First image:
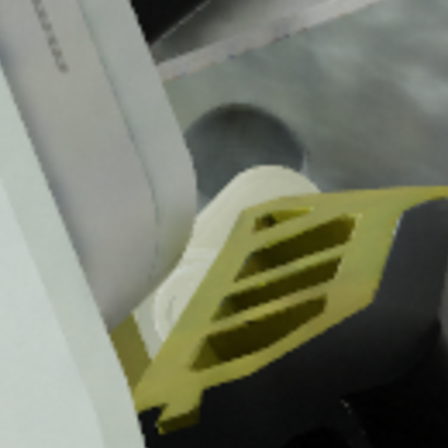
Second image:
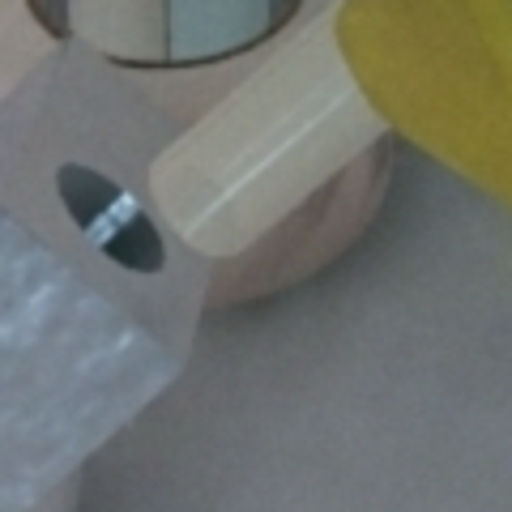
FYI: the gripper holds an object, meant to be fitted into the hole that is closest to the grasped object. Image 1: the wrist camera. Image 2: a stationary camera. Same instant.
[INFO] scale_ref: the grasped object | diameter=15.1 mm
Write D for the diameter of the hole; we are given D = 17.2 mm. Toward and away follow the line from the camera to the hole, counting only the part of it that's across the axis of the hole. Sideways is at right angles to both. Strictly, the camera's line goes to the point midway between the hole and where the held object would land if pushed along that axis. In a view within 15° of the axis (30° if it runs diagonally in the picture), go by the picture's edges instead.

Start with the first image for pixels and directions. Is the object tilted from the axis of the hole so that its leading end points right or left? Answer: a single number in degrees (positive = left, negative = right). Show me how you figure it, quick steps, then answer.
Leading end at (273,226)
10 mm back along its center line: (257,246)
If it were straight, that would be at (273,241)
The difference has a component of 16.1 px left
At about 8.58 px/mm, that's 16.1 / 8.58 = 1.9 mm
Its rear end leans asin(1.9 / 10) = 11° that way, so its leading end points right
=> -11
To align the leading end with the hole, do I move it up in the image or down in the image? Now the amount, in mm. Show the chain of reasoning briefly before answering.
Leading end at (273,226), hole at (239,172)
Gap along the axis ≈ 7.7 mm
Pushed straight in, it lands at (273,215)
Its miss has a component of 43.1 px down in the image
Scale that way ≈ 7.89 px/mm
Offset = 43.1 / 7.89 = 5.5 mm
=> up, 5.5 mm
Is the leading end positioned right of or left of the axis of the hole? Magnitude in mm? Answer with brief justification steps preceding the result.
Leading end at (273,226), hole at (239,172)
Gap along the axis ≈ 7.7 mm
Pushed straight in, it lands at (273,215)
Its miss has a component of 33.6 px right
Scale that way ≈ 7.99 px/mm
Offset = 33.6 / 7.99 = 4.2 mm
=> right, 4.2 mm
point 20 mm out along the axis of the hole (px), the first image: (237,198)
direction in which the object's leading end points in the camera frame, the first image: [0.20, -0.23, 0.95]
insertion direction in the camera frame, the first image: [0.01, -0.18, 0.98]
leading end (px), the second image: (198,206)
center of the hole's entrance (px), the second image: (111,218)
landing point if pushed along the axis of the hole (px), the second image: (154,246)
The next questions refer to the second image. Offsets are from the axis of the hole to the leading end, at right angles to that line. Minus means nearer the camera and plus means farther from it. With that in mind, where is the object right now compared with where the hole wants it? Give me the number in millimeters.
+3.4 mm
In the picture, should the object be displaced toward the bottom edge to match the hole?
No
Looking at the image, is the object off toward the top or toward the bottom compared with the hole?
It's off toward the bottom of the image.
